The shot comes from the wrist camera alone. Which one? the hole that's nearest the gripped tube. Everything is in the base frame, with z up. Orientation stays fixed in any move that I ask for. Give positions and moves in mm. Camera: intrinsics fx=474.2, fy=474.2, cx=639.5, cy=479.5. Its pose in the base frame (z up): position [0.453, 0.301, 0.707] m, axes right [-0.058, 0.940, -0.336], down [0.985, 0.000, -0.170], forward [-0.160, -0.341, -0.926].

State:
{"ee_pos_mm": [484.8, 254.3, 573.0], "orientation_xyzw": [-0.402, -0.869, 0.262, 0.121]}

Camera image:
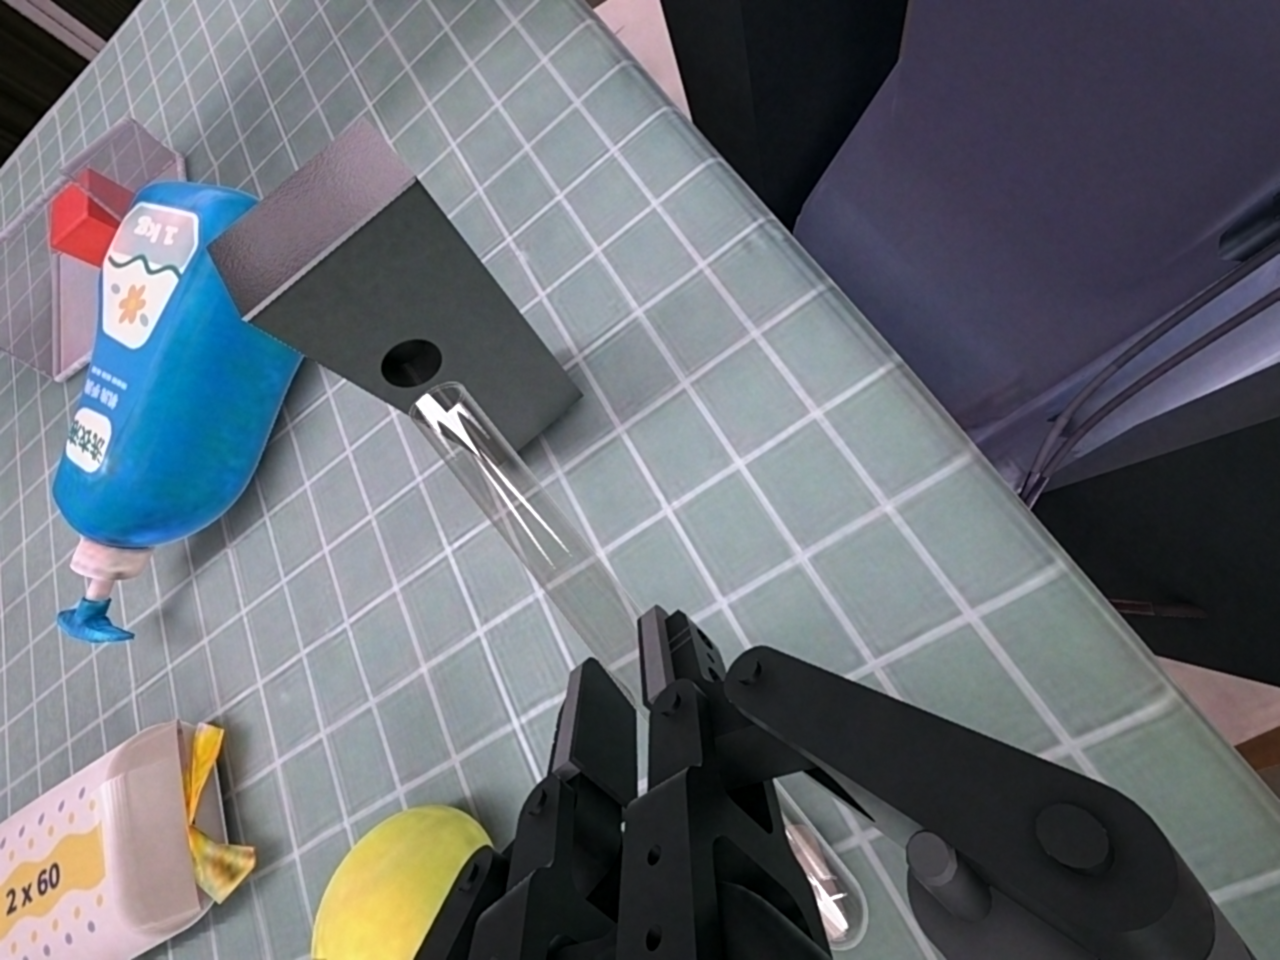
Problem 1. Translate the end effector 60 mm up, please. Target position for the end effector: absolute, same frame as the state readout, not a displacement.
[484.8, 254.3, 633.0]

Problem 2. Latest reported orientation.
[-0.402, -0.869, 0.262, 0.121]

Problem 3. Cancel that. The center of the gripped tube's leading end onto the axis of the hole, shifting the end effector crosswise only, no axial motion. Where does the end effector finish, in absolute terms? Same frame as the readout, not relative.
[485.5, 253.5, 569.7]
